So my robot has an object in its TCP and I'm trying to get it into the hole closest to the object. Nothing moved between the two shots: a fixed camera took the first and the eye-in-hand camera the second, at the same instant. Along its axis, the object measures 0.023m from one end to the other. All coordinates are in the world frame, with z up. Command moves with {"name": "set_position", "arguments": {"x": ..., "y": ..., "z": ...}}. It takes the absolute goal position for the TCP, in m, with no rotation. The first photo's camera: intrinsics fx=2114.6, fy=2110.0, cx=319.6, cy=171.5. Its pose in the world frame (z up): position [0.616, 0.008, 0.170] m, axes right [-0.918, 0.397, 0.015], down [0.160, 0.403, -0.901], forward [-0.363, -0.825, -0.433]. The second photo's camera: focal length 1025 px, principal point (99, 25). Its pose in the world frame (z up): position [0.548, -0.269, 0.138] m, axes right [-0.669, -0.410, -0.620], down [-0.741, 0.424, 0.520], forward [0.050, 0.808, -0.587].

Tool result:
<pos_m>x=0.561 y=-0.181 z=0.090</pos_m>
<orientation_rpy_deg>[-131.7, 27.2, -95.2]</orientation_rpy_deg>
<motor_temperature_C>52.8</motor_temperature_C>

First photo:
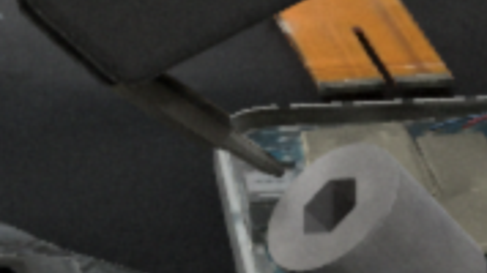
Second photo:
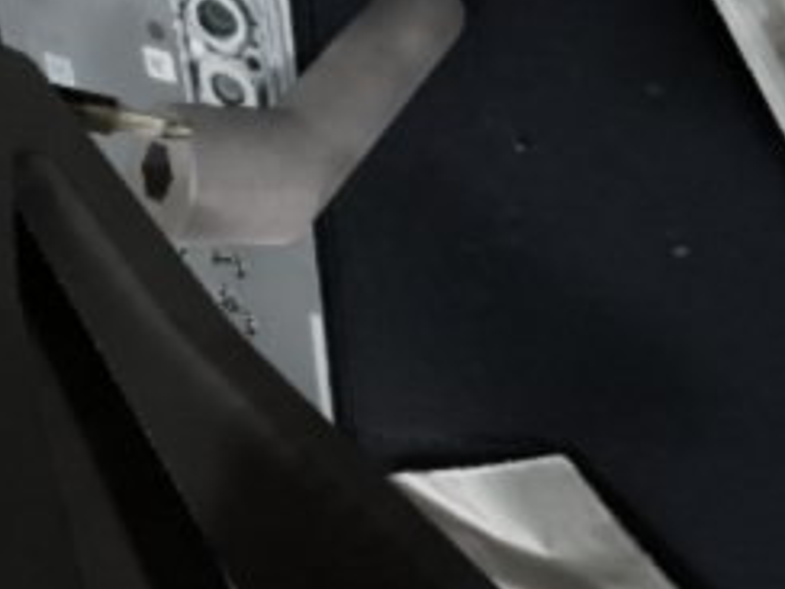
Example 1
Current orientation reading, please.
[-131.7, 27.2, -95.2]
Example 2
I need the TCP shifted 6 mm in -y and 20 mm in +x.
{"name": "set_position", "arguments": {"x": 0.581, "y": -0.187, "z": 0.090}}
